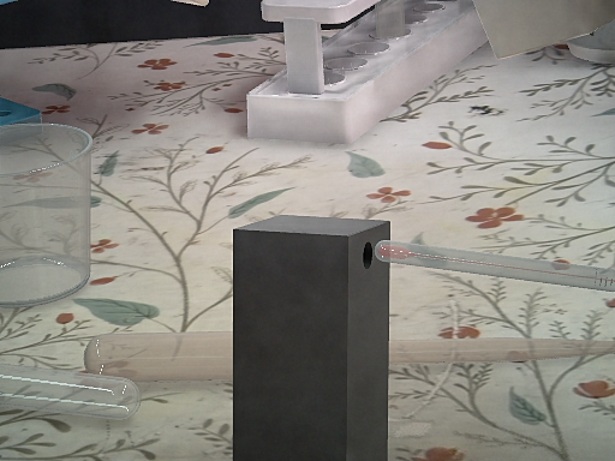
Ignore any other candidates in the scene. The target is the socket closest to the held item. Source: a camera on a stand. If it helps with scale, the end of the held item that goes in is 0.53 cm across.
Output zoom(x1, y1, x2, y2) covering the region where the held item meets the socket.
zoom(330, 150, 500, 320)
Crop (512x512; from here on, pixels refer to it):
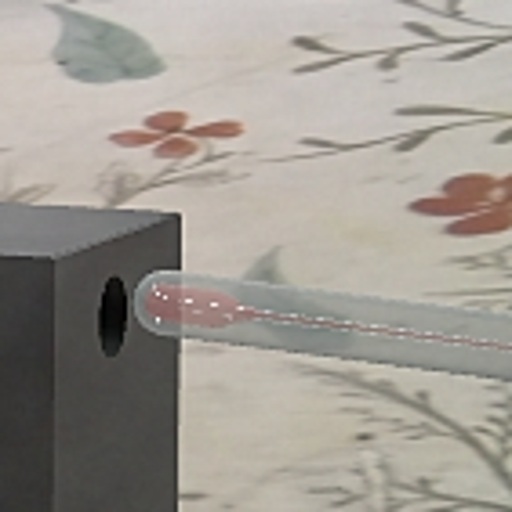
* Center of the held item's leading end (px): (135, 298)
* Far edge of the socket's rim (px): (127, 317)
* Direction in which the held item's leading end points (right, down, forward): [-0.94, -0.12, 0.32]

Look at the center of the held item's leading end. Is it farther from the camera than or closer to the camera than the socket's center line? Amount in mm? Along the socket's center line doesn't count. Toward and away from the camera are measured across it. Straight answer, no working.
Closer, 5 mm

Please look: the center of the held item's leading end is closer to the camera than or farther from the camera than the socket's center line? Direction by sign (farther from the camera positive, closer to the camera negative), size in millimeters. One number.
-5

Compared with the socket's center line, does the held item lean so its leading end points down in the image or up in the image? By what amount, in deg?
Up, 4 degrees

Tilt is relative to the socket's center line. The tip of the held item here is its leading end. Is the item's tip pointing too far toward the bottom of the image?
No
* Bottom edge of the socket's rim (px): (110, 358)
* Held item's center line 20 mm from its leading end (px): (374, 330)

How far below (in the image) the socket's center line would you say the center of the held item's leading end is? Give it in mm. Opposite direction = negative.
-2

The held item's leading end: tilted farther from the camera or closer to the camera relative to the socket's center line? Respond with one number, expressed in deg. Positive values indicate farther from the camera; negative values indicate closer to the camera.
-2
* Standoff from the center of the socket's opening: 3 mm
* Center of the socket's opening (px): (113, 316)
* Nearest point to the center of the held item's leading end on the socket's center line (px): (153, 319)
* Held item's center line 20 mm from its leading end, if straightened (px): (373, 313)
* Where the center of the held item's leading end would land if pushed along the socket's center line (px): (94, 296)
